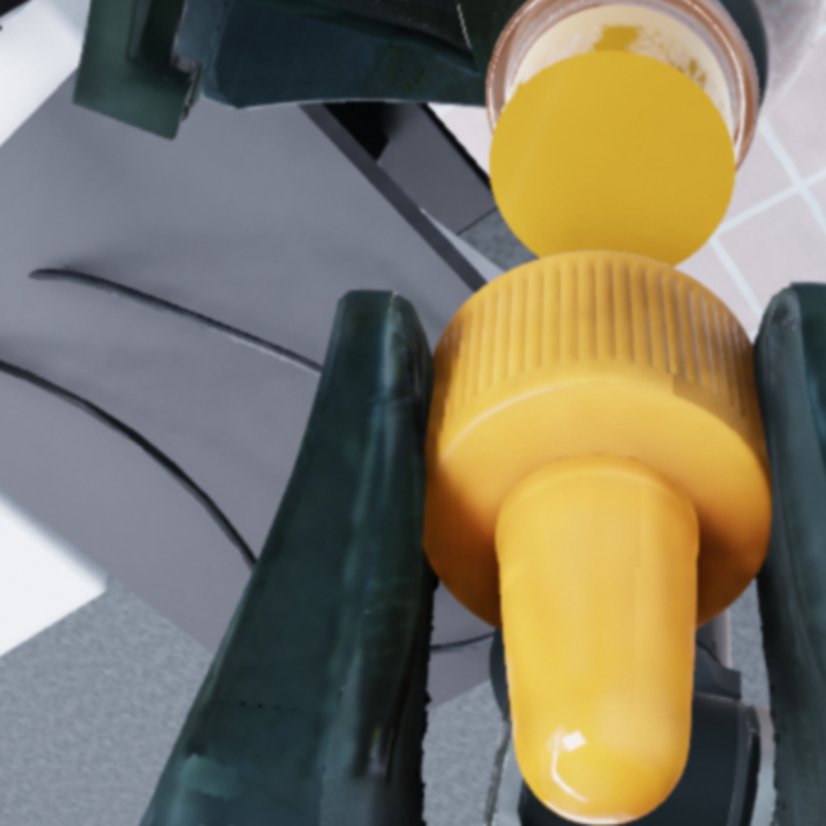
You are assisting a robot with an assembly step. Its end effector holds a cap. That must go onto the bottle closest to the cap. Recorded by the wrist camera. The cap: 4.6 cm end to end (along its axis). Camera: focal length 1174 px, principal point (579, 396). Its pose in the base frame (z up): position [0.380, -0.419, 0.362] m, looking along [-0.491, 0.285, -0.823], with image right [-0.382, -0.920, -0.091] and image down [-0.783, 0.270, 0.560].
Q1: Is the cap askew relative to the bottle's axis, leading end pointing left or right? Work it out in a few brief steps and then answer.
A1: Leading end at (594, 395)
30 mm back along its center line: (597, 620)
If it were straight, that would be at (561, 620)
The difference has a component of 35.0 px right
At about 13.35 px/mm, that's 35.0 / 13.35 = 2.6 mm
Its tail end leans asin(2.6 / 30) = 5° that way, so its leading end points left
So: left
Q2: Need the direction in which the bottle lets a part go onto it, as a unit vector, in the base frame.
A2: [0.00, 0.00, -1.00]
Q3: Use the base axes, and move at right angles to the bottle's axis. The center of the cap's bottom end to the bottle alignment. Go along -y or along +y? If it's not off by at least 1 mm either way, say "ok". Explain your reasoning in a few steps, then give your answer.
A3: Move right ≈ -1.7 mm, along [-0.50, -0.87, 0.00]
Move to the far side ≈ -14.4 mm, along [-0.87, 0.50, 0.00]
y: -1.7 × -0.87 + -14.4 × 0.5 = -5.7 mm
So: -y
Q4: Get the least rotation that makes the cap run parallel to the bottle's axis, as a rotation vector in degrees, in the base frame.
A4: [-5, 2, 0]
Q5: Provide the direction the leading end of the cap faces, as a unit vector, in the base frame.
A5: [0.03, 0.08, -1.00]
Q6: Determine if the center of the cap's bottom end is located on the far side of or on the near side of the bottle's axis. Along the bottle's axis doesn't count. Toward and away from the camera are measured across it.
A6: far side
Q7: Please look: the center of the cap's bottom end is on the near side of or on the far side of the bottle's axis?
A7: far side
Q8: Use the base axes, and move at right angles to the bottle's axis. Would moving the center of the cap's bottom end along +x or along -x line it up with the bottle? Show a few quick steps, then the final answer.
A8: Move right ≈ -1.7 mm, along [-0.50, -0.87, 0.00]
Move to the far side ≈ -14.4 mm, along [-0.87, 0.50, 0.00]
x: -1.7 × -0.5 + -14.4 × -0.87 = 13.4 mm
So: +x
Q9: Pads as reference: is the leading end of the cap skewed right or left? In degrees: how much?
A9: 0°
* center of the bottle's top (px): (611, 173)
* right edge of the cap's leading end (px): (756, 413)
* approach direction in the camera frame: [0.09, -0.56, 0.82]
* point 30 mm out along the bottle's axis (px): (586, 321)
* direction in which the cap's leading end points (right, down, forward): [0.00, -0.56, 0.83]
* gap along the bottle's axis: 19.4 mm
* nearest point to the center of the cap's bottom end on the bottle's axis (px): (596, 261)
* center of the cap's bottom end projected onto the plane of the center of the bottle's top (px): (608, 296)
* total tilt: 5°
